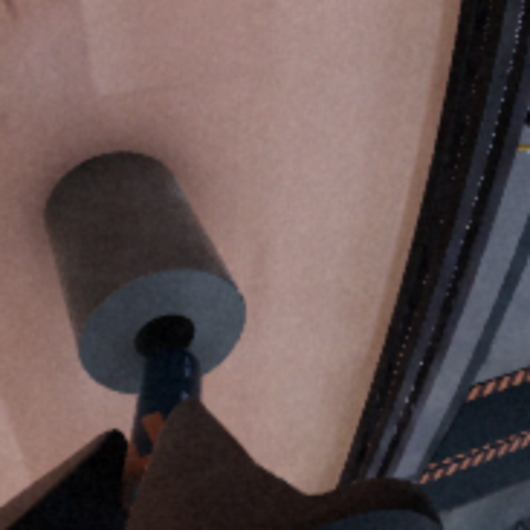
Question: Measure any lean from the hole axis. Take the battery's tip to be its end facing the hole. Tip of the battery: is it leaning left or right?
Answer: Right.
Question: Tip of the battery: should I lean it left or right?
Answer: Left.
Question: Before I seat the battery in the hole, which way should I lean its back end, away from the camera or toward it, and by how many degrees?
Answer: Away from the camera, by 27 degrees.
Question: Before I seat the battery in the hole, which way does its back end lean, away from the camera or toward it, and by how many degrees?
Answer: Toward the camera, by 27 degrees.
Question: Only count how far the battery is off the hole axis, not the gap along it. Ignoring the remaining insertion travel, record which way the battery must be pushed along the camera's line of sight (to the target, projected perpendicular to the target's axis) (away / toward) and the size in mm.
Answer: Toward, 7.9 mm
